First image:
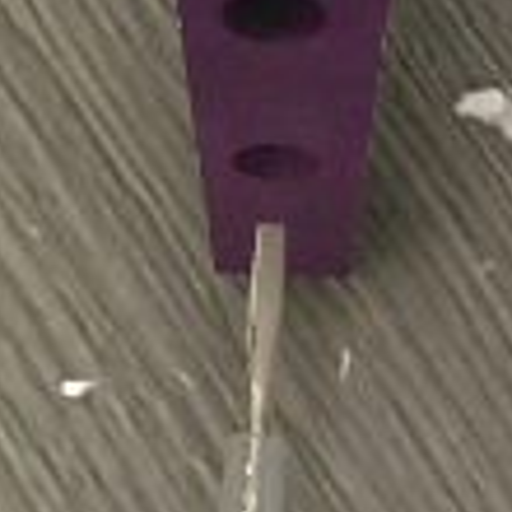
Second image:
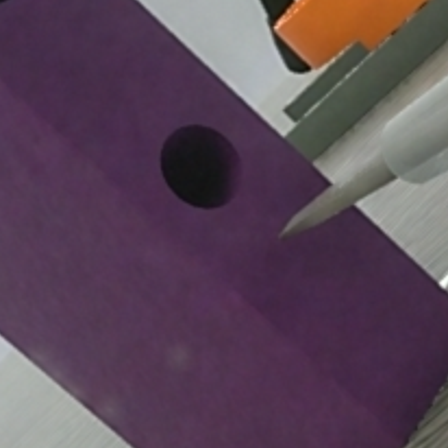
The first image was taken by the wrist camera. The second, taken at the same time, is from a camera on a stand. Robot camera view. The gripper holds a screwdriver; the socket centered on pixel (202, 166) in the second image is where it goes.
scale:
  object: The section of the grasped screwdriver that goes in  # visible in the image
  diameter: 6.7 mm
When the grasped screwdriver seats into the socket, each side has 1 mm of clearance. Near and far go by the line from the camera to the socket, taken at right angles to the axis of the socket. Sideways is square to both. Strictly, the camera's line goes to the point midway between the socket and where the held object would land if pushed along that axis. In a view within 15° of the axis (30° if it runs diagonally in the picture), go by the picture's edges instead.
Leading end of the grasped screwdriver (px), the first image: (272, 225)
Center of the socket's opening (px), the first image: (275, 162)
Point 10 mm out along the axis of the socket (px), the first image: (271, 260)
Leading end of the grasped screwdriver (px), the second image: (287, 229)
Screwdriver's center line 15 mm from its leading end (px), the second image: (363, 180)
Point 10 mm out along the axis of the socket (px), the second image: (246, 128)
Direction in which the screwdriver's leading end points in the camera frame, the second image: [-0.53, 0.26, 0.80]
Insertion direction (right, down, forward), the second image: [-0.53, 0.29, 0.80]
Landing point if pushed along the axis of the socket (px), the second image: (275, 237)
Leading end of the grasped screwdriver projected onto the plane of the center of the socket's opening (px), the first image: (273, 201)

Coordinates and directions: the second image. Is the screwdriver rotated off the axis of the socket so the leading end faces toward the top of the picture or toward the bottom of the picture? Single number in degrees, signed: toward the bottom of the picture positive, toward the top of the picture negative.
-1.3

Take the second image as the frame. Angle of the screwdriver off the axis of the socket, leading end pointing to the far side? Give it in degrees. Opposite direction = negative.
1.2

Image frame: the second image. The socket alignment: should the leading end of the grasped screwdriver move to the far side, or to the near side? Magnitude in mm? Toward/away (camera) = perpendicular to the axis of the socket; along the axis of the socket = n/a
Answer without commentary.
2 mm to the near side

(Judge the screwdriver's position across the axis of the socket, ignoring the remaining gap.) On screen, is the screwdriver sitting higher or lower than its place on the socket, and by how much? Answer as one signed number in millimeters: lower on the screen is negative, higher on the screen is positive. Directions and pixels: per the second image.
-10 mm
